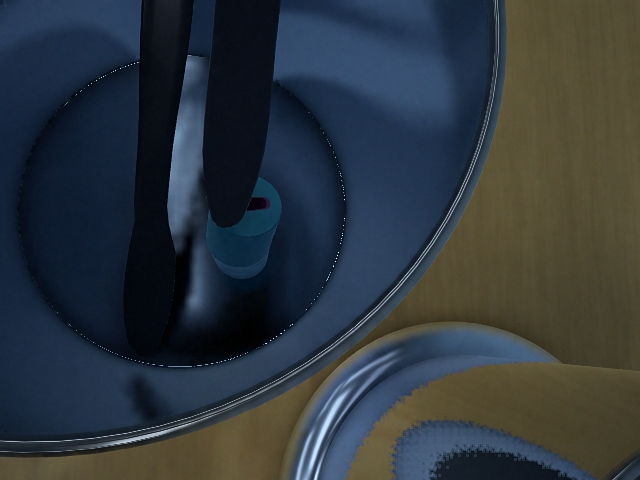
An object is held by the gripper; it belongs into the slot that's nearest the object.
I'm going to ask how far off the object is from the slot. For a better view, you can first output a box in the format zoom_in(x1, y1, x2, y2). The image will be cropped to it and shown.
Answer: zoom_in(80, 50, 330, 300)
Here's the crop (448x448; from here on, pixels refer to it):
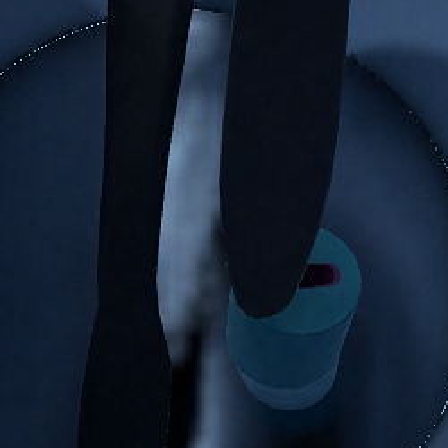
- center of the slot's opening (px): (298, 276)
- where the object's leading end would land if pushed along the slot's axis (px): (258, 340)
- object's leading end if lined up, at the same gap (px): (306, 243)
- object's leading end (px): (263, 309)
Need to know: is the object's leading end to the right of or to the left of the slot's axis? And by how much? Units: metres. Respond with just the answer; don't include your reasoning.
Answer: left, 0.004 m
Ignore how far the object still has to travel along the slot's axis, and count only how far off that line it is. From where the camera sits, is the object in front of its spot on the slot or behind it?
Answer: in front
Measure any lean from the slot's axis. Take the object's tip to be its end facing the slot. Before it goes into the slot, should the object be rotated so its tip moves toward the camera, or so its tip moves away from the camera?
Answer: It should be rotated so its tip moves away from the camera.
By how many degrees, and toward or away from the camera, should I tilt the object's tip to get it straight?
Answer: 3 degrees, away from the camera.
